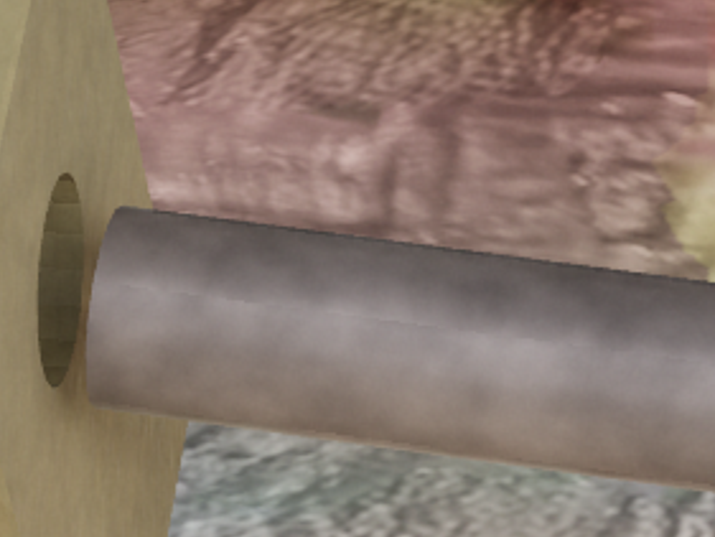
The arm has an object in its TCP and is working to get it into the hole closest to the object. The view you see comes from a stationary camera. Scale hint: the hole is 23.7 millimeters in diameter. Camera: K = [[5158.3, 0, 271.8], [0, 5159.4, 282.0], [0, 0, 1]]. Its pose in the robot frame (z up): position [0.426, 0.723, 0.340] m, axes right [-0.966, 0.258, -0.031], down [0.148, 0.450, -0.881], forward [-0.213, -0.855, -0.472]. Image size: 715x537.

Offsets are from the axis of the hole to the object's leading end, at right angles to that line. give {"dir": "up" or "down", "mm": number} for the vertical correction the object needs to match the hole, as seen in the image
{"dir": "up", "mm": 2.6}
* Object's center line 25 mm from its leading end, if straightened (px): [334, 320]
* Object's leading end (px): [108, 306]
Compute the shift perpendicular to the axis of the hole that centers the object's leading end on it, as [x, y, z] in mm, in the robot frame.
[0.1, 0.2, 3.1]
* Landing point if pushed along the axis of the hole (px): [62, 304]
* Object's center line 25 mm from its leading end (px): [333, 336]
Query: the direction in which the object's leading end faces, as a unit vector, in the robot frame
[0.89, -0.44, 0.07]
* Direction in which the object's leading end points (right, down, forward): [-0.98, -0.13, 0.16]
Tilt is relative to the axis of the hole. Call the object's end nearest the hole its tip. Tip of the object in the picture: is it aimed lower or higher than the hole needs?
higher
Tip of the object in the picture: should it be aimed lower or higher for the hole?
lower
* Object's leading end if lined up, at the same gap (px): [107, 282]
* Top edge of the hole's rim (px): [67, 171]
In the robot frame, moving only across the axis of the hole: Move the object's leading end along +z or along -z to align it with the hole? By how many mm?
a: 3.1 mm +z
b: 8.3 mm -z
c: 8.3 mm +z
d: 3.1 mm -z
a
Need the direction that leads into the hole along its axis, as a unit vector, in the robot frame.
[0.91, -0.42, 0.00]
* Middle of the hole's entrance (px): [60, 280]
